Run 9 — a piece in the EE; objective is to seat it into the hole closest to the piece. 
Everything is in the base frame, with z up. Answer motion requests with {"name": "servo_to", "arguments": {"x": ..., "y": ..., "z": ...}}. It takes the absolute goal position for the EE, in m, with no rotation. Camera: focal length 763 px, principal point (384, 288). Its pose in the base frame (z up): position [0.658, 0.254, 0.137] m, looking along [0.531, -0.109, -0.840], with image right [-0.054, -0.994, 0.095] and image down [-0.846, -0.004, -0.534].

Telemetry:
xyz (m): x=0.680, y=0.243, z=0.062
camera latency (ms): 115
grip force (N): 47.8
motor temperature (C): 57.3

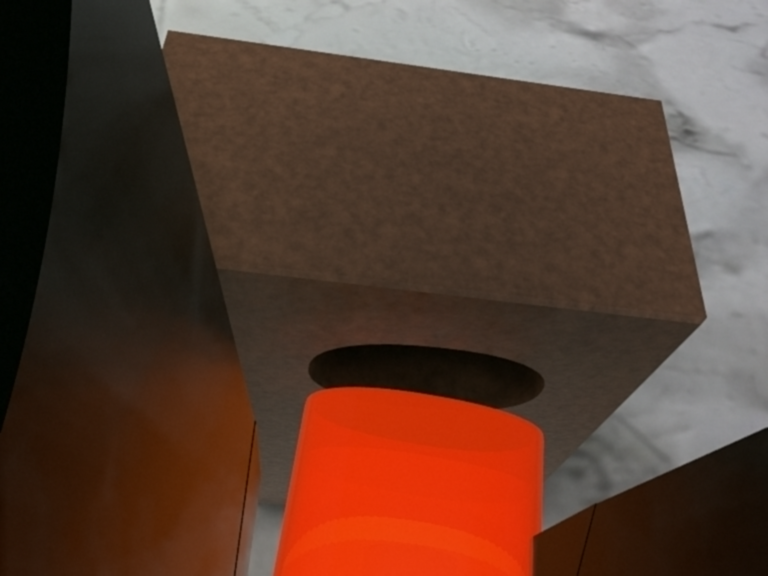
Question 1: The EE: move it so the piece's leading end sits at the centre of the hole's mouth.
{"name": "servo_to", "arguments": {"x": 0.686, "y": 0.242, "z": 0.059}}

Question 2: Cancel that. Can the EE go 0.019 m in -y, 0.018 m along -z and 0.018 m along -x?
{"name": "servo_to", "arguments": {"x": 0.662, "y": 0.224, "z": 0.044}}
